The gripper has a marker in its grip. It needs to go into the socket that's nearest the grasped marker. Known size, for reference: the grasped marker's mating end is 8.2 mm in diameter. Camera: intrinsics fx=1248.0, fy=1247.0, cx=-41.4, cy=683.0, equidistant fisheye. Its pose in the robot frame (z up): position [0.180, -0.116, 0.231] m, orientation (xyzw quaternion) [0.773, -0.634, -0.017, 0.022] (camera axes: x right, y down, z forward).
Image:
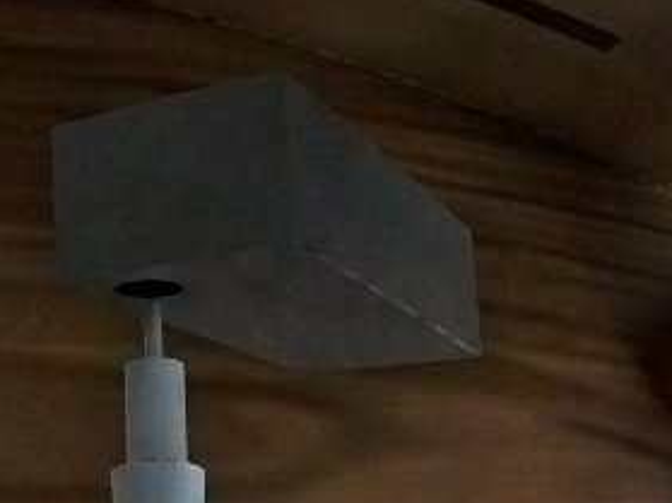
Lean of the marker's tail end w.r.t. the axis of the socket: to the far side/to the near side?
near side
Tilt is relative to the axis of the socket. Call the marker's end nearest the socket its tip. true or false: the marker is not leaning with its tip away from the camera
false
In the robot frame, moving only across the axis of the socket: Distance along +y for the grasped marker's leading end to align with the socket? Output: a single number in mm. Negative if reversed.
0.7
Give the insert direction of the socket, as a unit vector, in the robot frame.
[0.98, 0.21, 0.00]
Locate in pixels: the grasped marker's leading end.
[151, 299]
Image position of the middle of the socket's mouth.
[148, 289]
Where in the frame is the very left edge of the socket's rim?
[113, 289]
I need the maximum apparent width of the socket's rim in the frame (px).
70 px
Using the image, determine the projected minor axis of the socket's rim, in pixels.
18 px
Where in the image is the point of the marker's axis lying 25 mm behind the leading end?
[157, 469]
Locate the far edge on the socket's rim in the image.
[148, 297]
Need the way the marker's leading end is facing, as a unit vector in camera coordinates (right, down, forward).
[0.00, -1.00, 0.05]
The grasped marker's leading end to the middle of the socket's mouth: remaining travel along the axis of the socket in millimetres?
1.0 mm
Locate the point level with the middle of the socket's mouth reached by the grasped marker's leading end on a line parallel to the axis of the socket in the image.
[151, 292]
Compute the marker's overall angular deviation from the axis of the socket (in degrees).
6 degrees
